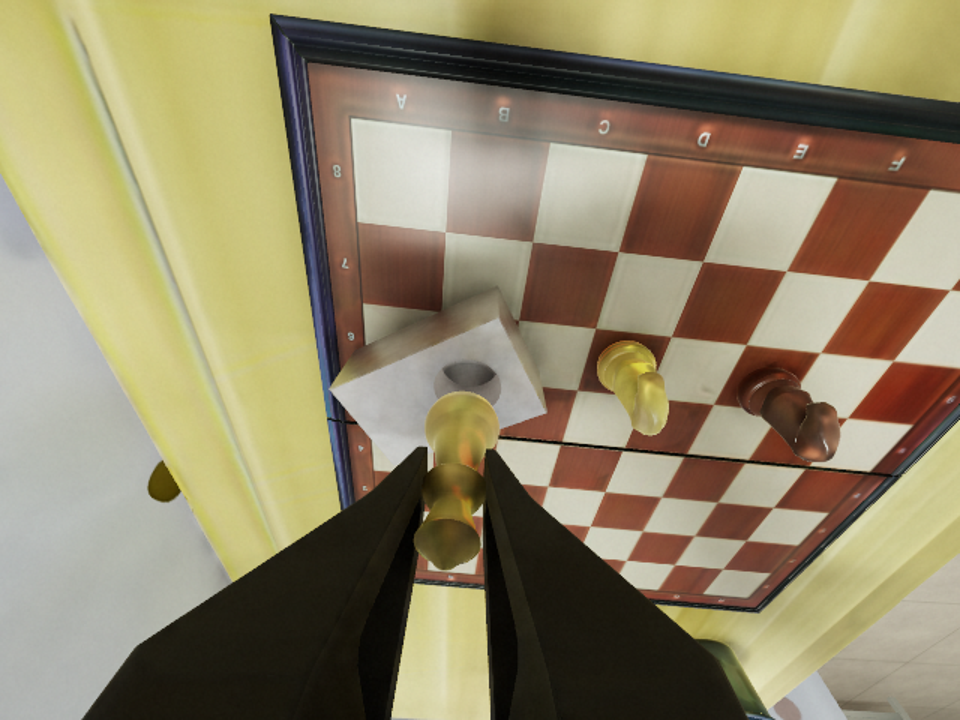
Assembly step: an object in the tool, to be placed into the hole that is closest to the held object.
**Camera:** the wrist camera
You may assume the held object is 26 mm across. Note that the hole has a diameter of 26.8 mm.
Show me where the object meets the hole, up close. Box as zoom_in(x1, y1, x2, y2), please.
zoom_in(260, 220, 690, 650)
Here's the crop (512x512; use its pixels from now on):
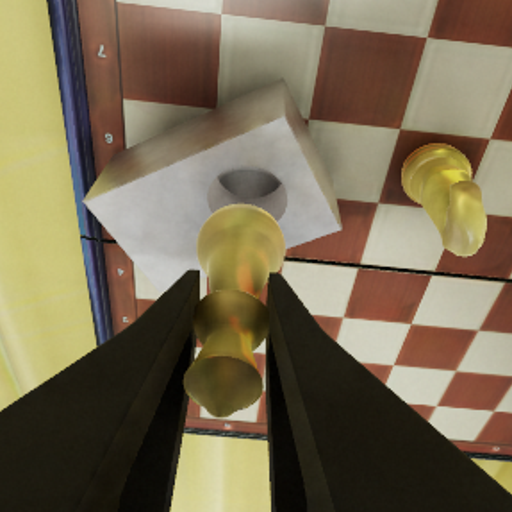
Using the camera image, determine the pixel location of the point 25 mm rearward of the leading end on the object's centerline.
[234, 295]
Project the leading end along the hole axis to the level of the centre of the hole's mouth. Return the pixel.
[245, 204]
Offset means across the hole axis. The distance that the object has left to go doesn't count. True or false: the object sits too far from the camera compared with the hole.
True
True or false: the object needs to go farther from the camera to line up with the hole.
False
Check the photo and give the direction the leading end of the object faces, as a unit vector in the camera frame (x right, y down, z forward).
[0.03, -0.42, 0.91]
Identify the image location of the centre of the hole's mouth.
[247, 200]
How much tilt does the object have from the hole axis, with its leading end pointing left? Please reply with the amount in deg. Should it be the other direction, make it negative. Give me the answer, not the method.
-0.7
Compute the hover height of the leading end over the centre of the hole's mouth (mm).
17.2 mm
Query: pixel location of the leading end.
[242, 238]
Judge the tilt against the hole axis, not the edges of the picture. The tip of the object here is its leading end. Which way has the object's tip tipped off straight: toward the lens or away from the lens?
Away from the lens, by 5.9°.
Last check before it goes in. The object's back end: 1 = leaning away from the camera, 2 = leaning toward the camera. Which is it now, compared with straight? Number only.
2
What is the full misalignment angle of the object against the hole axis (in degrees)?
6.0°
